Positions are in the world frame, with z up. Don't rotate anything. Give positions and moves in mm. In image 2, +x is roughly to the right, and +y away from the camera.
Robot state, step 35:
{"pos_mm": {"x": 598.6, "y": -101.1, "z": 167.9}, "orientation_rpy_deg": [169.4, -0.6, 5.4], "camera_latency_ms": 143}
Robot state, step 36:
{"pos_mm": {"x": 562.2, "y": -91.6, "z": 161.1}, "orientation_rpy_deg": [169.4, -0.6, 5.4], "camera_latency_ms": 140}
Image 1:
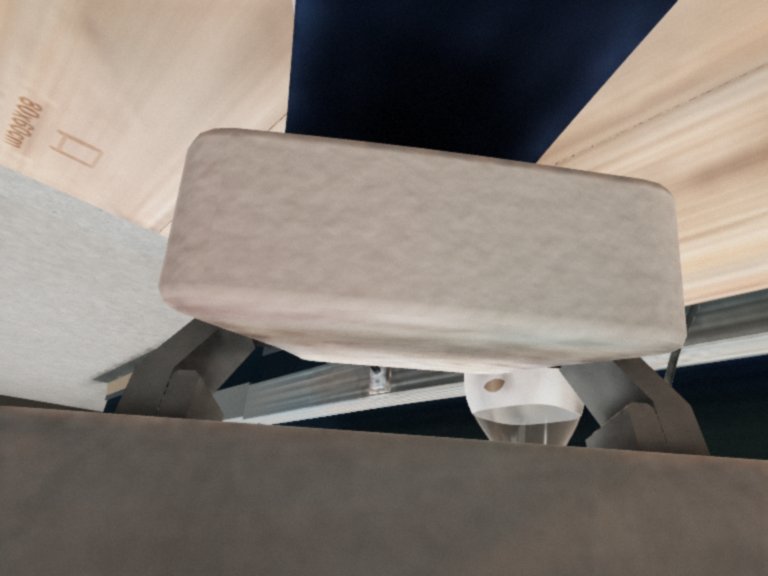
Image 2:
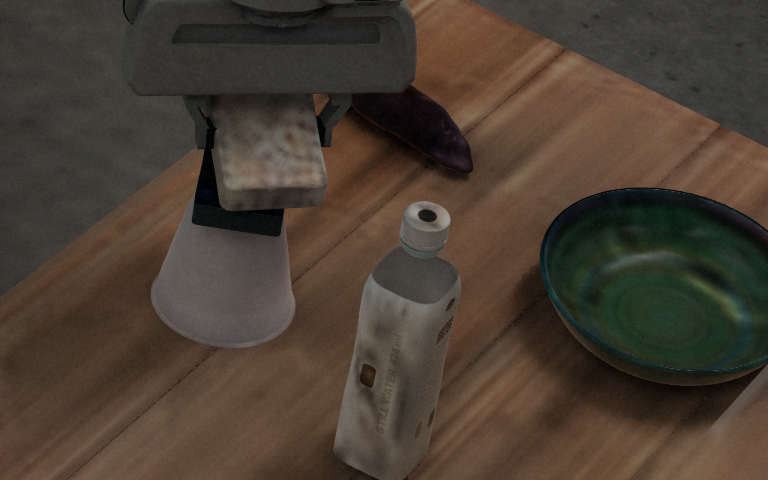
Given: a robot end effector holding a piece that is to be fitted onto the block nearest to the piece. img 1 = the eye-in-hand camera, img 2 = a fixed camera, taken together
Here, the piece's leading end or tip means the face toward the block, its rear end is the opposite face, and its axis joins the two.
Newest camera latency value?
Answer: 140 ms
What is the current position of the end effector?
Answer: {"x": 562.2, "y": -91.6, "z": 161.1}
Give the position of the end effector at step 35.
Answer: {"x": 598.6, "y": -101.1, "z": 167.9}
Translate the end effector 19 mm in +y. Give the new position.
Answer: {"x": 562.2, "y": -72.6, "z": 161.1}
